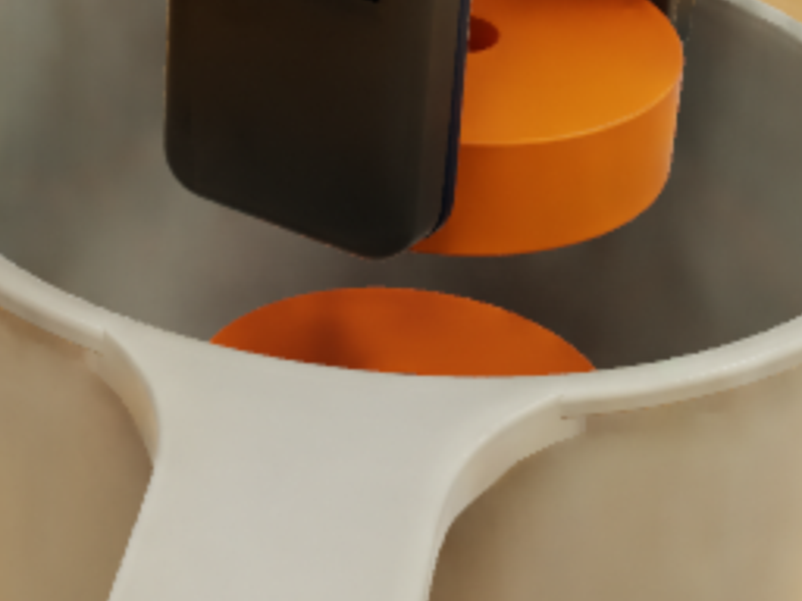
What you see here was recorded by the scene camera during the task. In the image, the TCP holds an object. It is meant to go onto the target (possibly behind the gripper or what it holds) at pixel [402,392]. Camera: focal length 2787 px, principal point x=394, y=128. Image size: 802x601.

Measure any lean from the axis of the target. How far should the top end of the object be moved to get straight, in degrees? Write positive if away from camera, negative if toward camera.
+2°
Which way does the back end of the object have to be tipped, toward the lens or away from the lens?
Away from the lens
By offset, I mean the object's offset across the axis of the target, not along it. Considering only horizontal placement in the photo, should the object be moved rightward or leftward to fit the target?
It should be moved leftward.
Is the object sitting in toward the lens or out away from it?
in
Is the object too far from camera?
No
